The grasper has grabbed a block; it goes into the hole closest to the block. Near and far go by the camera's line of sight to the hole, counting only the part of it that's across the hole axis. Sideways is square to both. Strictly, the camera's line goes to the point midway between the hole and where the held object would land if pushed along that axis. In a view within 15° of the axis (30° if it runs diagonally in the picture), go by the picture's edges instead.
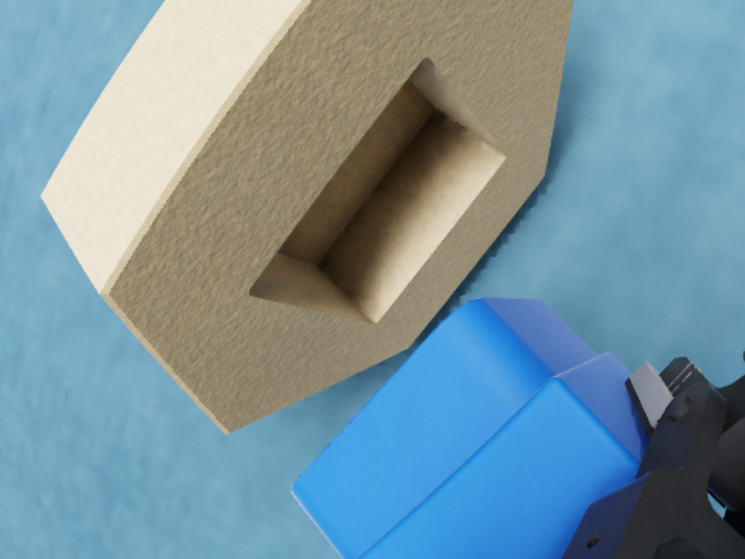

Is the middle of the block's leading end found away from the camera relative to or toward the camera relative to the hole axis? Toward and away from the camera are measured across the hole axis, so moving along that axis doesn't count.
Toward
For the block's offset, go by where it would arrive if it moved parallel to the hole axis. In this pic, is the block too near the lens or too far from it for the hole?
Too near
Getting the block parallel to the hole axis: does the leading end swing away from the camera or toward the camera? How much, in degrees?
Away, 3.5 degrees
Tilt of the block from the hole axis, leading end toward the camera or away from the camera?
Toward
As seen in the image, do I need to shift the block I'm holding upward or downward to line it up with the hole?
upward
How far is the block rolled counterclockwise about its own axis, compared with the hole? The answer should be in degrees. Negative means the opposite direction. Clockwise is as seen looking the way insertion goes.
7.1
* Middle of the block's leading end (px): (427, 391)
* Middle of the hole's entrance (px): (396, 214)
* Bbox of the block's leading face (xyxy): [275, 294, 548, 499]
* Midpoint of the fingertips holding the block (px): (560, 496)
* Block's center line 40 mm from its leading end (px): (545, 523)
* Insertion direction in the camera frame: [-0.66, -0.60, 0.45]
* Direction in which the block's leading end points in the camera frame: [-0.62, -0.68, 0.39]
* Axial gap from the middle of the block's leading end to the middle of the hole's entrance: 38.8 mm
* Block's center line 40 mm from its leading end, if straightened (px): (556, 514)
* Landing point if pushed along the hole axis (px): (321, 287)
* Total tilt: 5.8 degrees
